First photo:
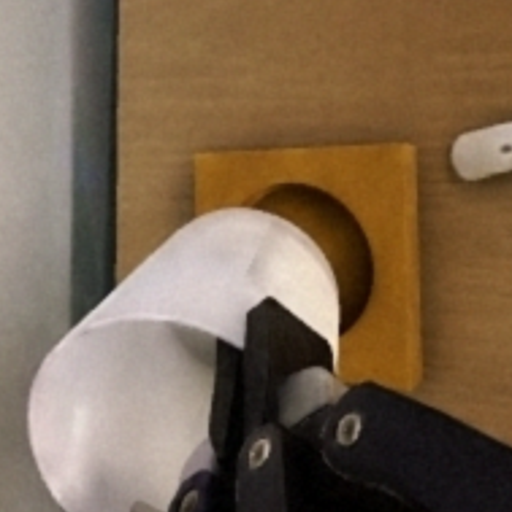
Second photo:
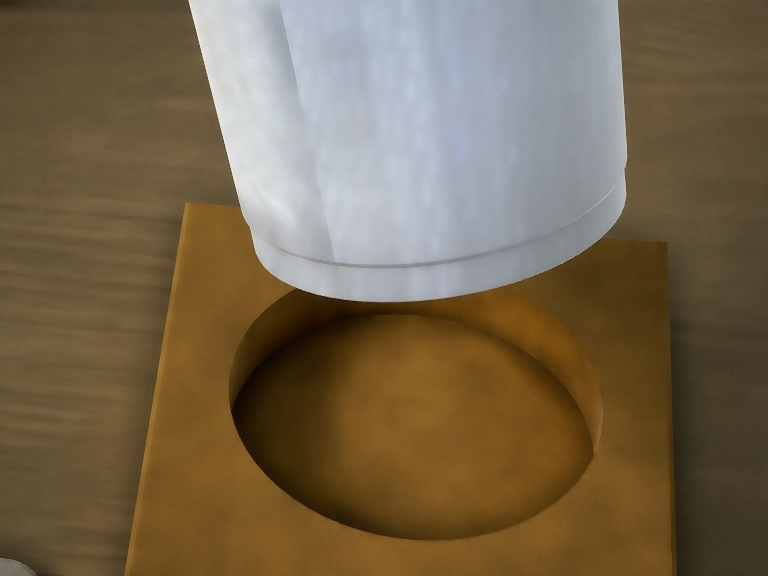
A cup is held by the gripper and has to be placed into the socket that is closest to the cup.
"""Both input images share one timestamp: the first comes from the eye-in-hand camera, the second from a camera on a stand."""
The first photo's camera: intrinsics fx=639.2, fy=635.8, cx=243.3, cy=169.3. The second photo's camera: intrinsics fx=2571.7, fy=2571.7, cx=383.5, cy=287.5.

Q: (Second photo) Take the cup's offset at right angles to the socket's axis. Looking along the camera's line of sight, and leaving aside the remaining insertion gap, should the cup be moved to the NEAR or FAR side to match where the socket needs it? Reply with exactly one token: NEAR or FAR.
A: NEAR
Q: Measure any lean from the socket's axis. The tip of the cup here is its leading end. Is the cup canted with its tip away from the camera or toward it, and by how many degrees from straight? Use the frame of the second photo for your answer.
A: Tip toward the camera, 18°
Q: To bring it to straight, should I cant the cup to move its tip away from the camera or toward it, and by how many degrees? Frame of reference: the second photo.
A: Tip away from the camera, 18°
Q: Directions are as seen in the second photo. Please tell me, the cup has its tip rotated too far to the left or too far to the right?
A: Too far to the right.
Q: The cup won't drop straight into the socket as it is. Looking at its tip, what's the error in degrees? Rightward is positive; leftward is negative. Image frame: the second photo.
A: +14°
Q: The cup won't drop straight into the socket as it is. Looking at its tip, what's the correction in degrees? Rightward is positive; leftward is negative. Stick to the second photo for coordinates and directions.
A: -14°
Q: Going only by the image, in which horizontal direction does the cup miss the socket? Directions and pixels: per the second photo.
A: Rightward
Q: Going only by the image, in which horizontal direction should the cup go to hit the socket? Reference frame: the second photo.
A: Leftward
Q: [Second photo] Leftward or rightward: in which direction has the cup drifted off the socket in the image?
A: Rightward
